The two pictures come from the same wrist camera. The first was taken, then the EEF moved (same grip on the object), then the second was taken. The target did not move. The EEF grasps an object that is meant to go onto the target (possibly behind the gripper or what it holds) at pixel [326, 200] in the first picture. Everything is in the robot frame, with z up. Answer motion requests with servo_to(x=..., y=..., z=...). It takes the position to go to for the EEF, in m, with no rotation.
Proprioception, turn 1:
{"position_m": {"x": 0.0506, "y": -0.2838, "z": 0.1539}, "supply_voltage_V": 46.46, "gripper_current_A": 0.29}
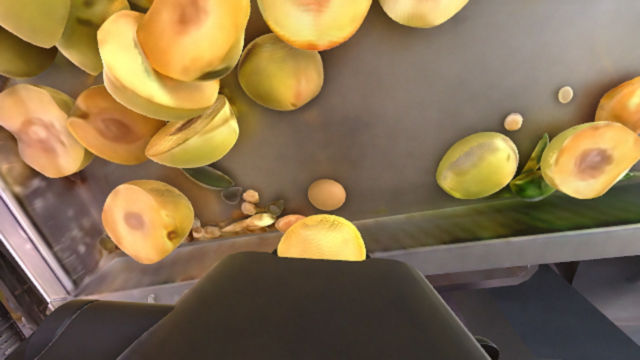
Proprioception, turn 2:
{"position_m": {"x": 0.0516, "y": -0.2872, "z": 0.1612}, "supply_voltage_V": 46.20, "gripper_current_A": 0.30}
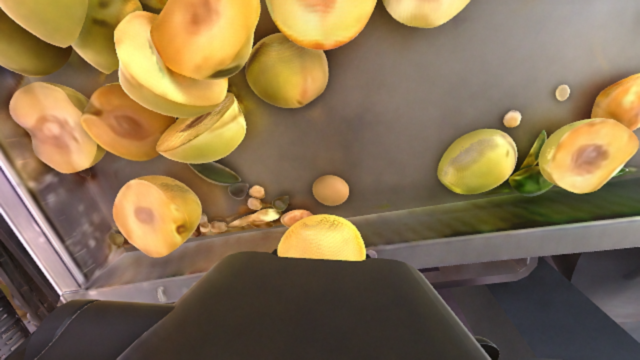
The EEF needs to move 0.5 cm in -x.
servo_to(x=0.0466, y=-0.2872, z=0.1612)
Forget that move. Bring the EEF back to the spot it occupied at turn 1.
servo_to(x=0.0506, y=-0.2838, z=0.1539)
